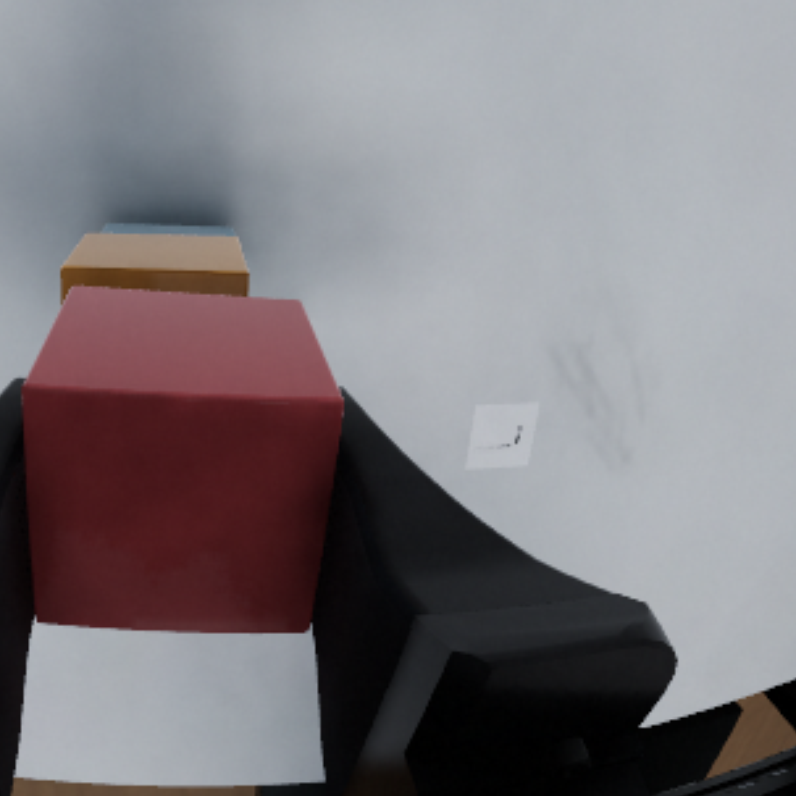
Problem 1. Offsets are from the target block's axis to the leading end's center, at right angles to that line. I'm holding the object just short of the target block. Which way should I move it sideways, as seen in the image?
Left.
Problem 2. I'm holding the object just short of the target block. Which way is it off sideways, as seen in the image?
Right.
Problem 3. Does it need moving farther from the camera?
Yes.
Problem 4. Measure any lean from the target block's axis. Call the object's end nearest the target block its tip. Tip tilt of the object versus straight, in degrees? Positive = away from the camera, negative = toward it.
-3°
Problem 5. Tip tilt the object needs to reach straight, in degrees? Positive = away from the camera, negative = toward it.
+3°
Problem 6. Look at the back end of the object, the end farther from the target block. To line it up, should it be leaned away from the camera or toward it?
Toward it
